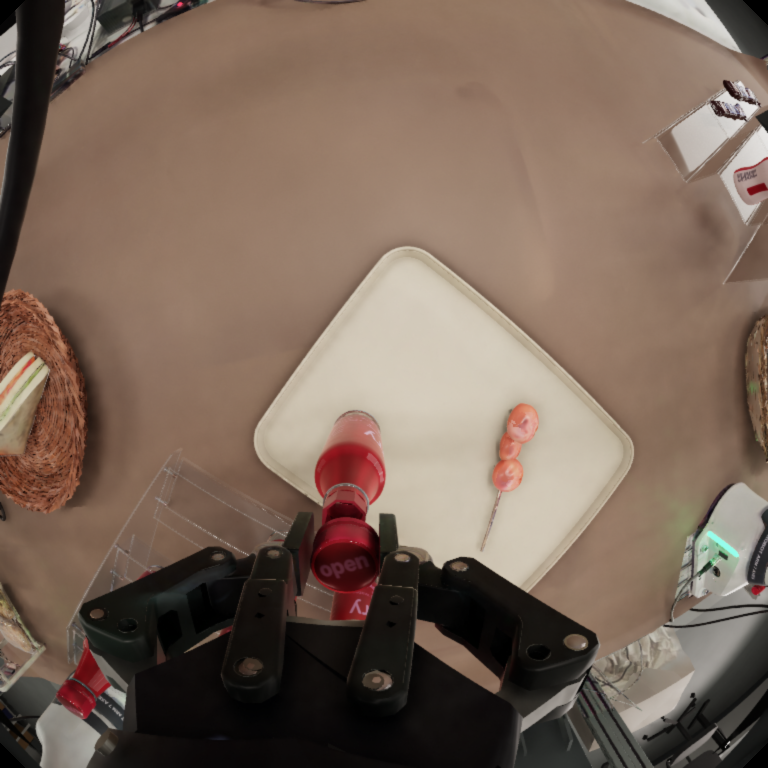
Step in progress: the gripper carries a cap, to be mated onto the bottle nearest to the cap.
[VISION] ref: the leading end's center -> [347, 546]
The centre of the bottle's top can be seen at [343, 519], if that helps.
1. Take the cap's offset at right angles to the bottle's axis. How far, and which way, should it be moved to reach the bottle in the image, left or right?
3.2 mm left
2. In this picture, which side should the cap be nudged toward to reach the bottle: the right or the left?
It should be nudged toward the left.
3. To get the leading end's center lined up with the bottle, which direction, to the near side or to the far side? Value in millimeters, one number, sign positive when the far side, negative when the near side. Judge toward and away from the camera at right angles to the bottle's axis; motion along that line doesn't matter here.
3.0
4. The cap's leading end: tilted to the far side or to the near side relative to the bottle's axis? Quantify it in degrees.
1° to the far side
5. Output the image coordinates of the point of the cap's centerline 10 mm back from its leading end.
[345, 558]
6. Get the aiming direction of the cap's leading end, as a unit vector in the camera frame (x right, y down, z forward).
[-0.04, -0.09, 1.00]
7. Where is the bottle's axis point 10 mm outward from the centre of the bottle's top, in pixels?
[342, 528]
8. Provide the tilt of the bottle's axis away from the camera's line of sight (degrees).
28
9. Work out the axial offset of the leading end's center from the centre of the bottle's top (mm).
30.9
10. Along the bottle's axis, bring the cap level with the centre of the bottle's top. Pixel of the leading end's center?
[350, 515]
